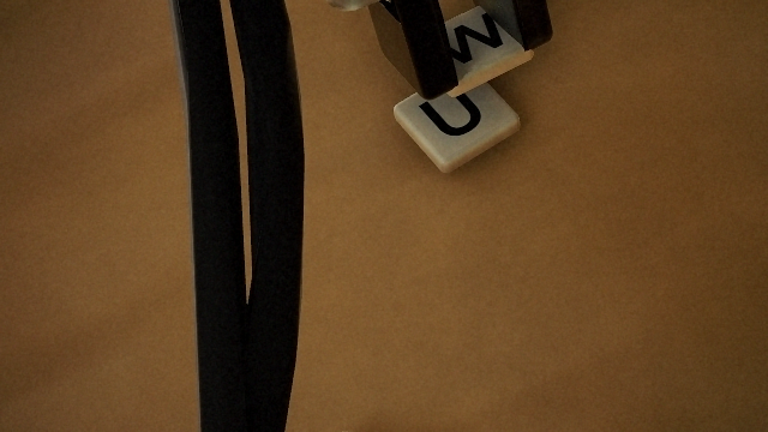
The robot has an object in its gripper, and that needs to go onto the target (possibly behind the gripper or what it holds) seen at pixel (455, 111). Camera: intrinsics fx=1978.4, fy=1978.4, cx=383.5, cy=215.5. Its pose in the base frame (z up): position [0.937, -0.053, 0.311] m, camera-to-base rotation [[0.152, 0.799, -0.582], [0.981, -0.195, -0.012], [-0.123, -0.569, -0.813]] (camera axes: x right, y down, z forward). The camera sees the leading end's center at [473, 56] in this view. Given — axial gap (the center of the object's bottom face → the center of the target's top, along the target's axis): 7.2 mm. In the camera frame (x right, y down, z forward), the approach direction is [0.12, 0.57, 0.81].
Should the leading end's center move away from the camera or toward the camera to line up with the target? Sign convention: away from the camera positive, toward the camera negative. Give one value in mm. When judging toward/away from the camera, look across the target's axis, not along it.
-7.1

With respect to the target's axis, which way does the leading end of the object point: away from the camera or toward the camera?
Toward

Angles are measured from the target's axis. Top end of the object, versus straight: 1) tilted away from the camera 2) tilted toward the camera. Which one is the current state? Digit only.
1

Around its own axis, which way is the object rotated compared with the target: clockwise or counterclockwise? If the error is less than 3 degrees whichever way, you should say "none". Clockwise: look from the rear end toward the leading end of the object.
Clockwise

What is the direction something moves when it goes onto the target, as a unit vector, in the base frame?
[0.00, 0.00, -1.00]

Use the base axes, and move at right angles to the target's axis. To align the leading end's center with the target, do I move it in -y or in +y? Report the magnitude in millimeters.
5.4 mm -y

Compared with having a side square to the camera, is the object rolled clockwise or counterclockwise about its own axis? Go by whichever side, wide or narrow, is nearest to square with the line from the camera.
Counterclockwise

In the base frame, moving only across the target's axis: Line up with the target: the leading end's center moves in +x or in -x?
+x

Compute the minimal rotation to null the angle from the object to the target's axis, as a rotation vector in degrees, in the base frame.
[-5, 13, 0]

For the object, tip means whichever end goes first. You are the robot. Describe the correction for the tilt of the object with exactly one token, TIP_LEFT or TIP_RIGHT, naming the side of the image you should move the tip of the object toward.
TIP_LEFT
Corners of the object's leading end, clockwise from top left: [411, 55], [493, 14], [537, 59], [452, 101]
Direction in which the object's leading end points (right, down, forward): [0.24, 0.72, 0.65]
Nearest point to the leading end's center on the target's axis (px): [452, 88]
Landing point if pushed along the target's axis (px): [476, 79]
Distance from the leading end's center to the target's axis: 8.6 mm
